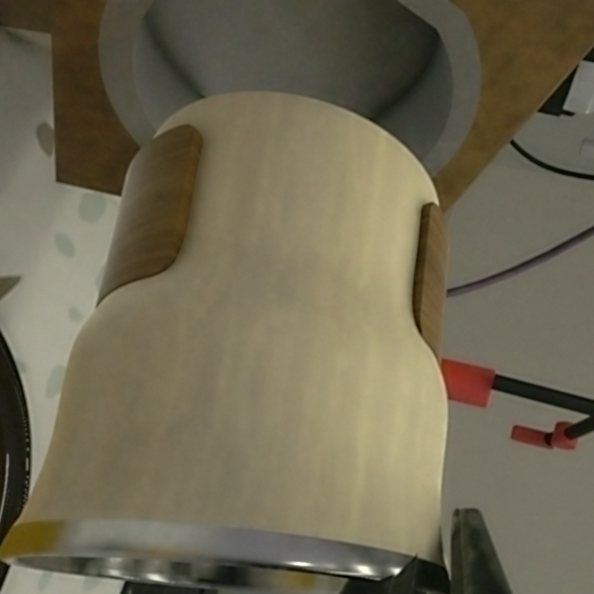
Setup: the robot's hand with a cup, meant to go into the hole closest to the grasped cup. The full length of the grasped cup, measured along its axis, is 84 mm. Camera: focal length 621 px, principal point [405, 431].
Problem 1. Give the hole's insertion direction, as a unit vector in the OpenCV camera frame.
[-0.07, -0.96, 0.29]
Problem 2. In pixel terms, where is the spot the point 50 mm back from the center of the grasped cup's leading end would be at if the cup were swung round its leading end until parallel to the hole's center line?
[303, 413]
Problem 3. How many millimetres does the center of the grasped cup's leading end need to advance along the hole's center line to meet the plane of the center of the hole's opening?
23.1 mm
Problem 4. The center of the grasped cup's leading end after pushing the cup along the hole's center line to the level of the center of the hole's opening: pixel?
[296, 121]
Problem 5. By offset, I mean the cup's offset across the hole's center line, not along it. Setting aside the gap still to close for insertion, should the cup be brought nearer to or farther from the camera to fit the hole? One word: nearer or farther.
nearer
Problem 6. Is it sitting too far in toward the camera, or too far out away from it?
Too far out away from it
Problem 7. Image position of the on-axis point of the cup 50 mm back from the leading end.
[267, 411]
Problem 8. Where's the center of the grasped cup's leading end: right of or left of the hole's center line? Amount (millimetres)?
left, 0.8 mm
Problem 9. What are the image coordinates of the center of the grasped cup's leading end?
[298, 204]
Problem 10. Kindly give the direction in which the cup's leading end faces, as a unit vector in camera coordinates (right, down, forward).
[0.07, -0.95, 0.31]
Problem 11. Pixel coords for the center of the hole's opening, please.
[299, 105]
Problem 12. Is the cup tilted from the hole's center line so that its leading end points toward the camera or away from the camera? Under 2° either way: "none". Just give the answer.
none
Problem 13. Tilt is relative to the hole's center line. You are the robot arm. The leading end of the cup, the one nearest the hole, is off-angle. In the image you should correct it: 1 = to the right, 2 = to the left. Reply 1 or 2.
2
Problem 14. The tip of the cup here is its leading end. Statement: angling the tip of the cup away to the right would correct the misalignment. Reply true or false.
false
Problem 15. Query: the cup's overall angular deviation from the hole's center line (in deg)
8.3°
